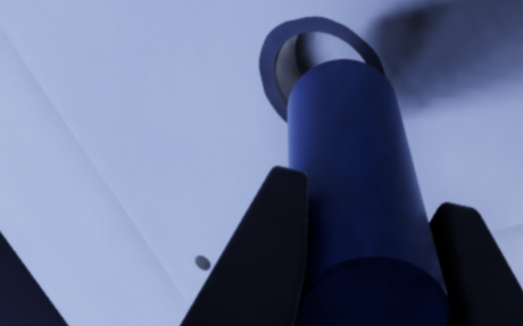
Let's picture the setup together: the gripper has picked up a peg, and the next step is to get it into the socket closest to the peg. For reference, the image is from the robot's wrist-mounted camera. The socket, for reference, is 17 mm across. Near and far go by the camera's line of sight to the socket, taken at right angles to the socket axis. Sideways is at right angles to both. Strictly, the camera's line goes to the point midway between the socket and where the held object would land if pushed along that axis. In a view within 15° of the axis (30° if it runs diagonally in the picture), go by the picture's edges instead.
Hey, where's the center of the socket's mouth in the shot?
[322, 82]

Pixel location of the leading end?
[342, 108]

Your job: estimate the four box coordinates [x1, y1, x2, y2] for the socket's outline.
[273, 32, 373, 130]

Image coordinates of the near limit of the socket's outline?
[353, 47]

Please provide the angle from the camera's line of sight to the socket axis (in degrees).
36°

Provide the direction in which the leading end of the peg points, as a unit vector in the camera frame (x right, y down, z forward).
[-0.04, -0.46, 0.89]

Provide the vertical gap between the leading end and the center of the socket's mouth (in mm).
9.4 mm

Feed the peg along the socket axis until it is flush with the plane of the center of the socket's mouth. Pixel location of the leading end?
[365, 81]

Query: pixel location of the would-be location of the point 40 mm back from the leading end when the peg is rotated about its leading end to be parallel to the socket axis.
[205, 270]

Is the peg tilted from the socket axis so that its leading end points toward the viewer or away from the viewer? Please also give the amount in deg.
away, 19°

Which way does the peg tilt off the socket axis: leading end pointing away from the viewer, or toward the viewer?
away

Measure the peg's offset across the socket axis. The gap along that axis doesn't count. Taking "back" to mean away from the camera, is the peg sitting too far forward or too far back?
too far forward

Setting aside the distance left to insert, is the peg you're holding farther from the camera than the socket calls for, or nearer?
Nearer

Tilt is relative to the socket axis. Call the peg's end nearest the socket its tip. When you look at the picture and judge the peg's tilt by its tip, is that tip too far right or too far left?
The tip is too far left.

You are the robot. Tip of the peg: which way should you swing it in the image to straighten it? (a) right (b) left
a

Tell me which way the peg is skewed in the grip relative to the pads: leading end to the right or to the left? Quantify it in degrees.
0°

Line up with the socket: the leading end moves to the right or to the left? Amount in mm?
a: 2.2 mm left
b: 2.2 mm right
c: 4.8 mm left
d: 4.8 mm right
c

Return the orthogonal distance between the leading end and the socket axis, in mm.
7.4 mm
